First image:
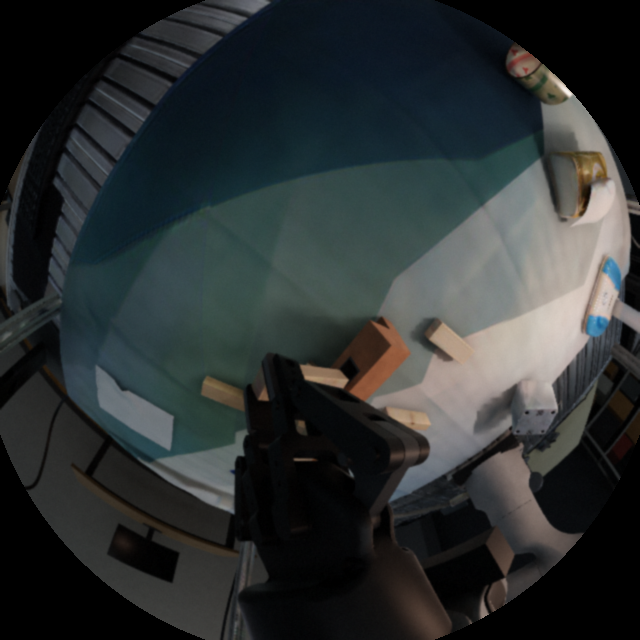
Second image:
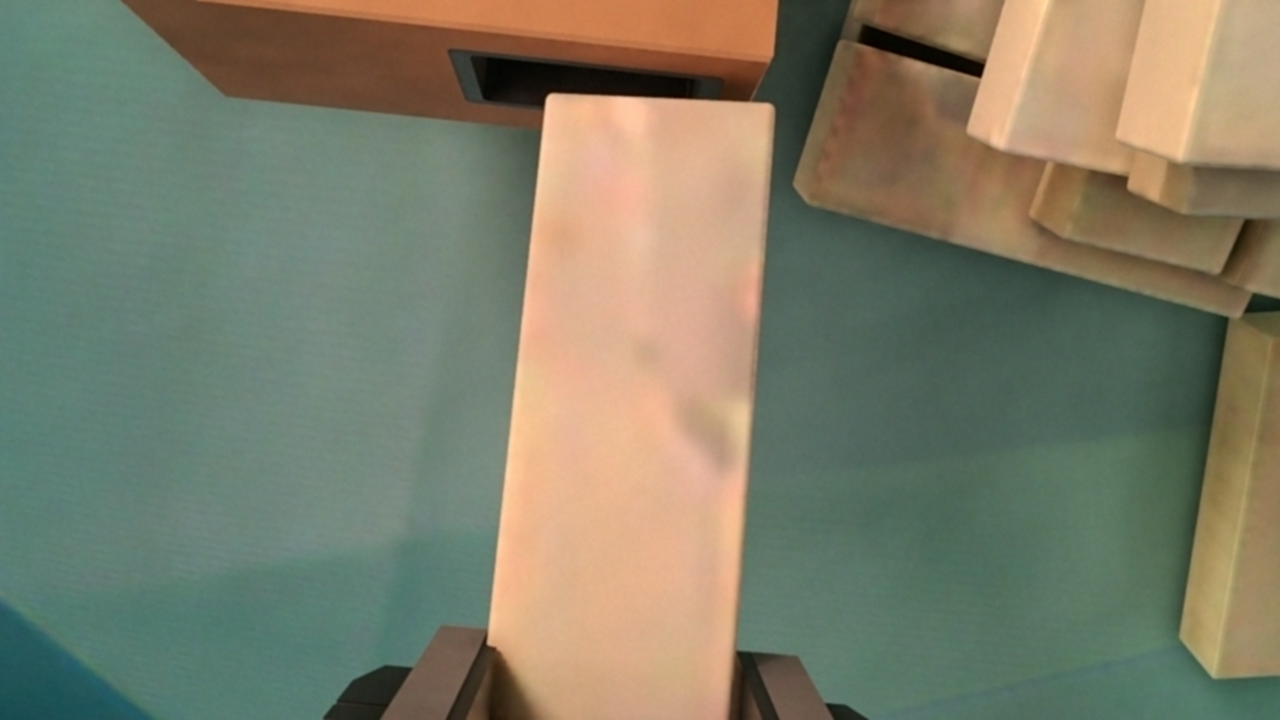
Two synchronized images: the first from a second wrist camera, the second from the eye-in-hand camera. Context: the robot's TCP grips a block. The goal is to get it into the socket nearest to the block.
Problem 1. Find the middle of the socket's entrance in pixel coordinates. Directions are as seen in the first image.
(344, 375)
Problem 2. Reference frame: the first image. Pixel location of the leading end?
(337, 385)
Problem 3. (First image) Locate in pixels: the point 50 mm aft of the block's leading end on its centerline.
(290, 382)
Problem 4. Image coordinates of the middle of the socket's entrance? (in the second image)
(586, 90)
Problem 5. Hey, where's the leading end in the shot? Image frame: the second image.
(664, 121)
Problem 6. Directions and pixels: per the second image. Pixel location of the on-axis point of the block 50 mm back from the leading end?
(624, 568)
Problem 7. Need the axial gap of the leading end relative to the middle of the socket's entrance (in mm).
4 mm
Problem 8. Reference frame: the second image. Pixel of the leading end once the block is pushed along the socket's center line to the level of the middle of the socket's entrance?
(667, 86)
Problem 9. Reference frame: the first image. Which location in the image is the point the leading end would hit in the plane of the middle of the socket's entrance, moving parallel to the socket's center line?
(340, 386)
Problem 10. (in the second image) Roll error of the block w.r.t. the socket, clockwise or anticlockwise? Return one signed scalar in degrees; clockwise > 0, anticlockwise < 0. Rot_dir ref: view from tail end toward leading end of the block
-9
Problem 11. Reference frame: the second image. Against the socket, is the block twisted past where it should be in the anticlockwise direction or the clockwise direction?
anticlockwise
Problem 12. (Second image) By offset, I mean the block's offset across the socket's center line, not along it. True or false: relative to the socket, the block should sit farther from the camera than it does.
True
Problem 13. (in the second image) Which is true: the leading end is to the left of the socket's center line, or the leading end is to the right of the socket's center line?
Right
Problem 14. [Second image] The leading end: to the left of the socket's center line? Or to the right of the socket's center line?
Right
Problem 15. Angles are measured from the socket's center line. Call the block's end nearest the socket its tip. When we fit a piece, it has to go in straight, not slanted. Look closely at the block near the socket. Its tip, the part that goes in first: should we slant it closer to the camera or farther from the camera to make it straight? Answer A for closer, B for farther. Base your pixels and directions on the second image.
A
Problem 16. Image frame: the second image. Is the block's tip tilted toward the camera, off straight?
No.
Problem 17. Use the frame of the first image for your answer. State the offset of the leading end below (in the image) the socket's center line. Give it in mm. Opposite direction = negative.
+10
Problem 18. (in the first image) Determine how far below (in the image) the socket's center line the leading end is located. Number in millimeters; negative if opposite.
+10
